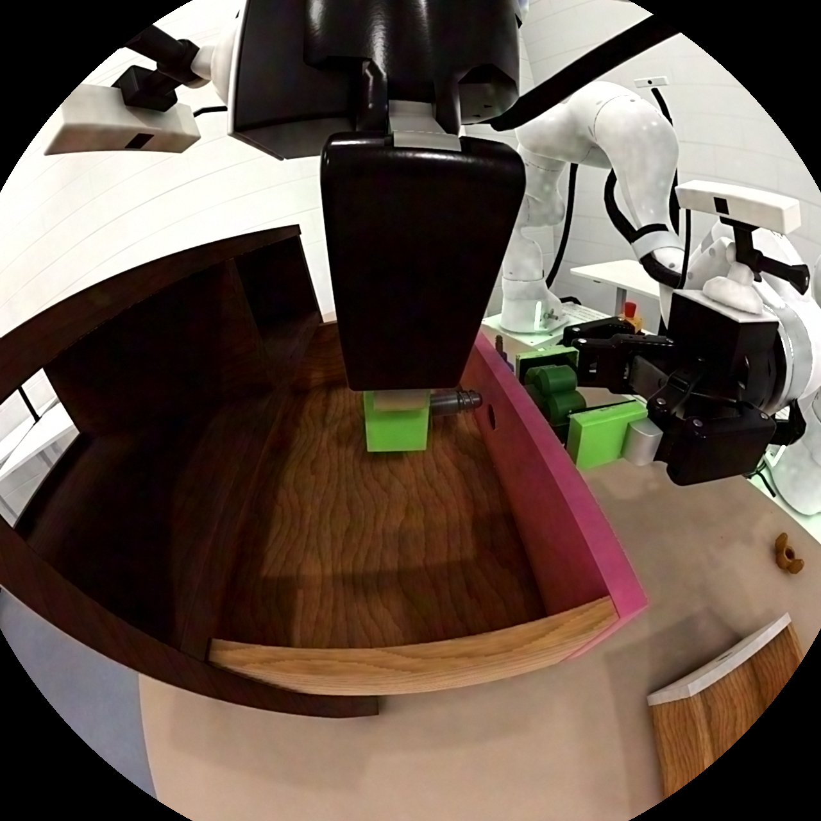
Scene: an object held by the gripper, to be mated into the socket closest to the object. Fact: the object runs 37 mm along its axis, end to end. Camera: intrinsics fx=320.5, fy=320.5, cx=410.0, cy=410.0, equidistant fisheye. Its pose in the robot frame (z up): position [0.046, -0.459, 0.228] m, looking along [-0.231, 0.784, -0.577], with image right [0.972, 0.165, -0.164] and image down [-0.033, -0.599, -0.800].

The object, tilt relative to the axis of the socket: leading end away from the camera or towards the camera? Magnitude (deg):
3 degrees away
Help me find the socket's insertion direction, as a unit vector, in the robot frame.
[0.97, 0.25, -0.03]
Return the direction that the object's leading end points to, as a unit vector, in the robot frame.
[0.96, 0.27, -0.09]
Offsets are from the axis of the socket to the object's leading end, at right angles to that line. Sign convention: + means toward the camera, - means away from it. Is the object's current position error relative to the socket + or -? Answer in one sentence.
The error is +.
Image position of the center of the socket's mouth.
(490, 417)
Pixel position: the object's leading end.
(481, 399)
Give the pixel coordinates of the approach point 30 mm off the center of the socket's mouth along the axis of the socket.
(424, 427)
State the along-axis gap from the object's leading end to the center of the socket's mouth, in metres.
0.0043
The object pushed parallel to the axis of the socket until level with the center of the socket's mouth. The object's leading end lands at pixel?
(490, 397)
